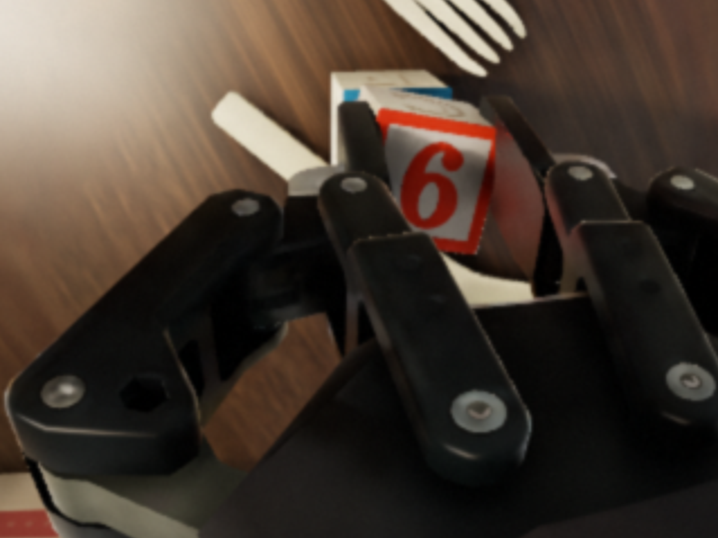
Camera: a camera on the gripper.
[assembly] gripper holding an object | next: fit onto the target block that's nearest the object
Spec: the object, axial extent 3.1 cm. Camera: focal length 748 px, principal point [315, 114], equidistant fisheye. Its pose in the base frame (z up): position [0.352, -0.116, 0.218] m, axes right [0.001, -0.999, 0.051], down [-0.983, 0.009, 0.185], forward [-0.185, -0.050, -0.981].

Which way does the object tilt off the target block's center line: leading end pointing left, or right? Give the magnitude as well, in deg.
0°

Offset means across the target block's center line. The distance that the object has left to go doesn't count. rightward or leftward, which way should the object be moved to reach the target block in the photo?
leftward

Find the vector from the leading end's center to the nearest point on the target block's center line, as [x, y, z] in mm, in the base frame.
[1.0, 1.5, 0.0]

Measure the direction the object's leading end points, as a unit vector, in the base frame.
[0.02, -0.01, -1.00]

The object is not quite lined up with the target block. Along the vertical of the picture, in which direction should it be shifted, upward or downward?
Upward

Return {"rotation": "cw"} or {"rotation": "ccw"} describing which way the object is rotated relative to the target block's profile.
{"rotation": "cw"}

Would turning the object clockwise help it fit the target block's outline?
No.

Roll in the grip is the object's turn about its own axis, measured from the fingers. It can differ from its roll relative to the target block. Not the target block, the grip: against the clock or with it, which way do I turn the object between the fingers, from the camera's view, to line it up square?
against

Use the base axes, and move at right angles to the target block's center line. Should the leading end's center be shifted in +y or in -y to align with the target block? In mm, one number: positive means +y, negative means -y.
1.5

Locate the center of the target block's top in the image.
[396, 142]

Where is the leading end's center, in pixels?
[404, 149]

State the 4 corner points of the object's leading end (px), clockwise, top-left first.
[361, 83], [470, 103], [445, 212], [338, 195]

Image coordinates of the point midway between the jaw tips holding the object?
[422, 136]

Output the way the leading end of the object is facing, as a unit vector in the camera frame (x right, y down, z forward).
[-0.05, -0.20, 0.98]

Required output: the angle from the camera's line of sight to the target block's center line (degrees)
16°

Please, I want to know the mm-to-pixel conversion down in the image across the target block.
3.8

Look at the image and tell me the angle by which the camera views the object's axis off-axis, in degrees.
17°

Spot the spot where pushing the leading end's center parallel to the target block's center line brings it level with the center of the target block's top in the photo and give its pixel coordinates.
[401, 145]

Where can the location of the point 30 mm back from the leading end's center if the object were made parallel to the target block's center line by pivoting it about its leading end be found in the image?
[428, 181]
